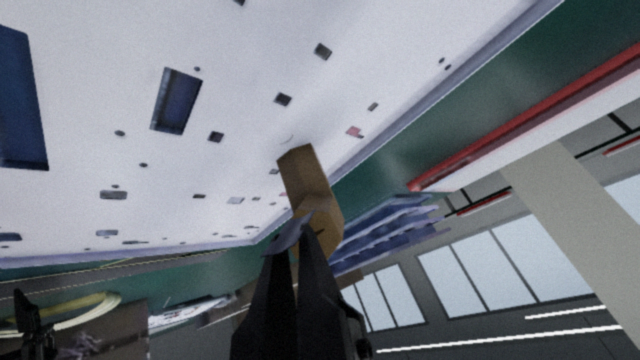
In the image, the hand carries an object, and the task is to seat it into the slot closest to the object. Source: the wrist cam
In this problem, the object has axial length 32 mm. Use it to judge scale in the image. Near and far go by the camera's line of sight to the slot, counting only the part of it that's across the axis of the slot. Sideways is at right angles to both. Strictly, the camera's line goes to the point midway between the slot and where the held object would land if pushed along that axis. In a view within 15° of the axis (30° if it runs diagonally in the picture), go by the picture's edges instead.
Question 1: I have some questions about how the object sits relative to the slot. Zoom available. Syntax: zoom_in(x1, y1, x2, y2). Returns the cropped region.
zoom_in(240, 140, 350, 250)
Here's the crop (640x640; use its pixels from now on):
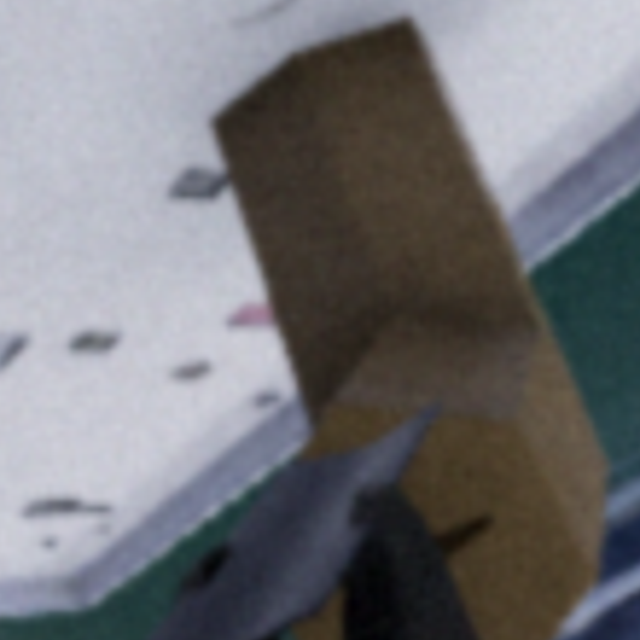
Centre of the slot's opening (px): x=415, y=561
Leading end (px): x=364, y=442
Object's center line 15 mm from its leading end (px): x=307, y=526
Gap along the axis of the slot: 0.86 cm
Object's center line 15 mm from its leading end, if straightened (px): x=320, y=517
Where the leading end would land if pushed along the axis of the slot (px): x=384, y=407

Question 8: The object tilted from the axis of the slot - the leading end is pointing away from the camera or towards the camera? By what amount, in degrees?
4° towards

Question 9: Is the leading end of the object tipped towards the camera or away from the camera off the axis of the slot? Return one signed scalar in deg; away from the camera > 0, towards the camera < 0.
-4

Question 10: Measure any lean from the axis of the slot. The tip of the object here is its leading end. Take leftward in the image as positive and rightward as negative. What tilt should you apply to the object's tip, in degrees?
2°

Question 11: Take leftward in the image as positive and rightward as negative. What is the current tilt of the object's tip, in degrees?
-2°

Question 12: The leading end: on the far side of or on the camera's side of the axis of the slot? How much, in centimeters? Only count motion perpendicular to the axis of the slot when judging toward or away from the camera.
1.23 cm to the camera's side
